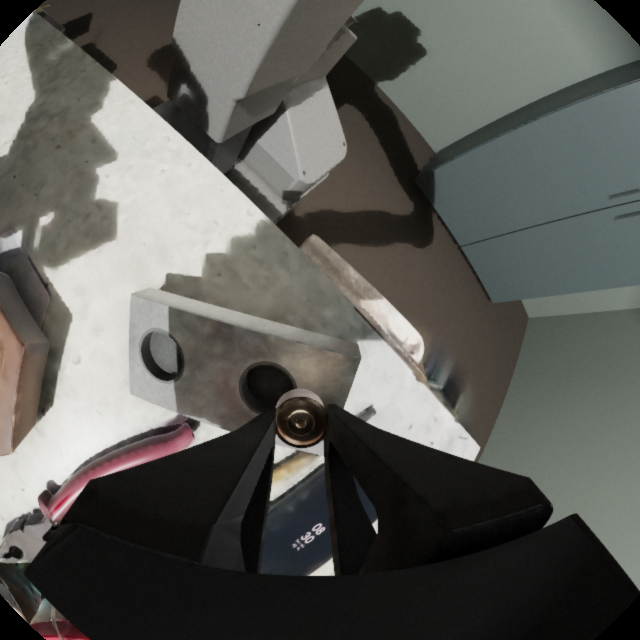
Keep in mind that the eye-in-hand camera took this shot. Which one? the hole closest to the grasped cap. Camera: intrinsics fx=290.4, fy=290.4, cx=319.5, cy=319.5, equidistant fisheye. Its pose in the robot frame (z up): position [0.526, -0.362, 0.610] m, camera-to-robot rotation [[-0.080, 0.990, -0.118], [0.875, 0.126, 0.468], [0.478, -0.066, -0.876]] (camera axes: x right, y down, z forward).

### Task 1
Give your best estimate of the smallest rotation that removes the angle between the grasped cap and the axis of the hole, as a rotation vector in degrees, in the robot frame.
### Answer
[4, 11, 4]
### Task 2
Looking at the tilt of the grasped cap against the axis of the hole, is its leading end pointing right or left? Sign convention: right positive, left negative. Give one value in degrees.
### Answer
-2
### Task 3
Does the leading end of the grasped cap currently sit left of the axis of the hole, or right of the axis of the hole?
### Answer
Right
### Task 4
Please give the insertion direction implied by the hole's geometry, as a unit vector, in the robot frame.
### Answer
[-0.38, 0.45, -0.81]
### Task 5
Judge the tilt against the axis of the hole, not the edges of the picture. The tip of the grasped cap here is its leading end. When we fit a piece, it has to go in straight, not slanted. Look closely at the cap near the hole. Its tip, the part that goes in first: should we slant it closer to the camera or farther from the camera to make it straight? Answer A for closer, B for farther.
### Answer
A
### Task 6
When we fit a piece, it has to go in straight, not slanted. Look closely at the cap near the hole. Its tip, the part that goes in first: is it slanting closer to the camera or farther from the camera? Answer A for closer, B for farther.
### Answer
B
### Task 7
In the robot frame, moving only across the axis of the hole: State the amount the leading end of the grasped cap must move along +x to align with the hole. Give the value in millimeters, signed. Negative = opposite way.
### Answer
0.6
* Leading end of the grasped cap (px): (300, 413)
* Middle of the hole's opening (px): (267, 390)
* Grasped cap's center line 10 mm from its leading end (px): (300, 423)
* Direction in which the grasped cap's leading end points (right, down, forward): [-0.06, -0.08, 1.00]
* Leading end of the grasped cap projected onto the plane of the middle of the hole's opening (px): (303, 393)
